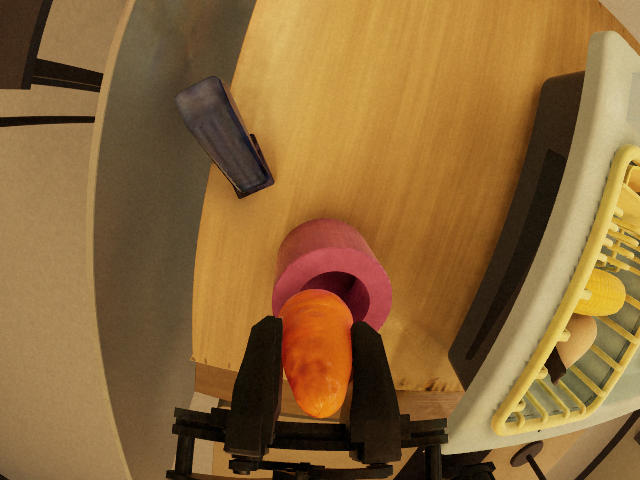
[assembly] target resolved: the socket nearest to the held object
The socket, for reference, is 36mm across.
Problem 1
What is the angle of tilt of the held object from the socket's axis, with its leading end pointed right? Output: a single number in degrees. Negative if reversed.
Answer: 1.1
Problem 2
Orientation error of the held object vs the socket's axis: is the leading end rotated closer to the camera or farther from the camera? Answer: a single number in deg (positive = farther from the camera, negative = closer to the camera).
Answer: 4.5
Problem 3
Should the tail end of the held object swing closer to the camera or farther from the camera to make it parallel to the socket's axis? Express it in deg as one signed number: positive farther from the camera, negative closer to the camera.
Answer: 4.5
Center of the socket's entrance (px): (333, 305)
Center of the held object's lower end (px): (314, 319)
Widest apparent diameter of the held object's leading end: 69 px
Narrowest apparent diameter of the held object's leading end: 60 px
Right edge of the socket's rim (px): (369, 298)
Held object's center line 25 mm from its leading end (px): (316, 350)
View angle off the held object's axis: 28.5°
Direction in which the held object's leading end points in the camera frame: [-0.05, -0.25, 0.97]
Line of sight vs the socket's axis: 31.0°
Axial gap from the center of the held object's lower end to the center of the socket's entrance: 11.1 mm
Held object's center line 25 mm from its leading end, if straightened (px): (318, 354)
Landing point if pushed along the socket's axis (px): (313, 307)
